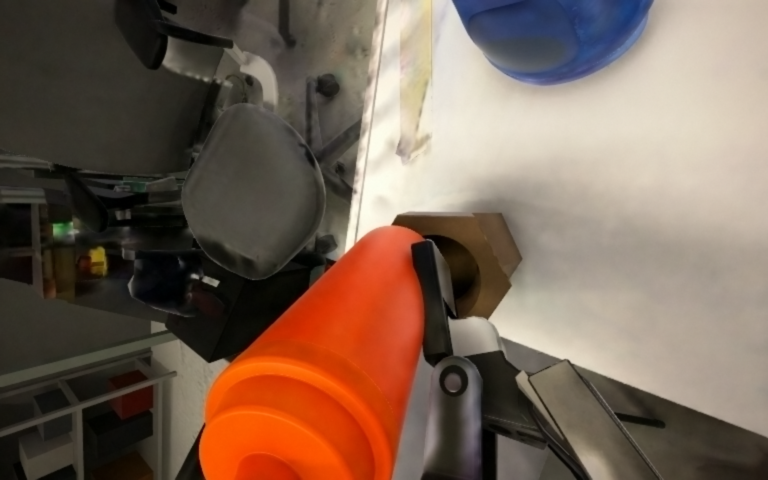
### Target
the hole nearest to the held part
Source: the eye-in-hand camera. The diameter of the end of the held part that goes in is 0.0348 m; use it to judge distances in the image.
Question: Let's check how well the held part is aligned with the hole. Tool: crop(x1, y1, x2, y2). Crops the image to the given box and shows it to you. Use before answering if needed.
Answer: crop(180, 60, 600, 480)
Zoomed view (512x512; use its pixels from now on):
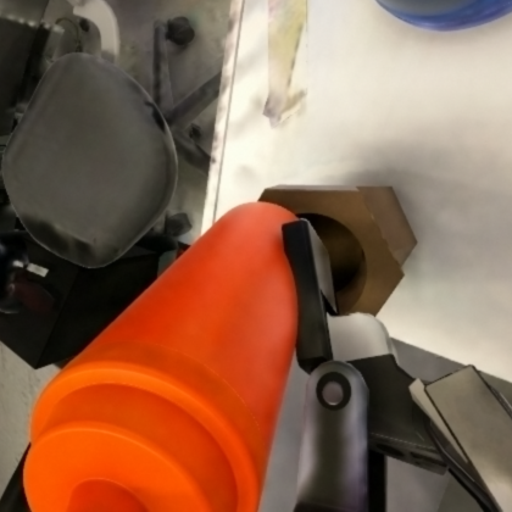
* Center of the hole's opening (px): [308, 269]
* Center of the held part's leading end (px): [261, 252]
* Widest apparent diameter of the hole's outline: 115 px
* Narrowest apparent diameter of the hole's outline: 110 px
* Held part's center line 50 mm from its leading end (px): [215, 333]
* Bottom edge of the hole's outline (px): [307, 324]
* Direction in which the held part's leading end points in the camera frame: [0.23, -0.28, 0.93]
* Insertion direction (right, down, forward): [0.20, -0.11, 0.97]
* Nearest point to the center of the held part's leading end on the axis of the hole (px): [307, 271]
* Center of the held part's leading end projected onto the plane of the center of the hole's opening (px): [263, 250]
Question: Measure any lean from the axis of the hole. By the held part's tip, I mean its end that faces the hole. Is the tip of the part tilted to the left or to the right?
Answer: The tip is tilted to the right.
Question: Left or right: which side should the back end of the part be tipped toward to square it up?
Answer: Right
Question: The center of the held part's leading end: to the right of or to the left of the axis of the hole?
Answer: Left
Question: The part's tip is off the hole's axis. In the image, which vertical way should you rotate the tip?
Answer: Down
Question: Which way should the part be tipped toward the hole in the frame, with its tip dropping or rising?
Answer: dropping
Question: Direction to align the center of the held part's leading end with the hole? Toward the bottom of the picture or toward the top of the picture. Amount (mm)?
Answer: Down, 6 mm
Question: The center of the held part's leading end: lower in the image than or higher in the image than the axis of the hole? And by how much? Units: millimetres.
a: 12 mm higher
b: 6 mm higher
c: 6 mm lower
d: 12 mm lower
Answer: b
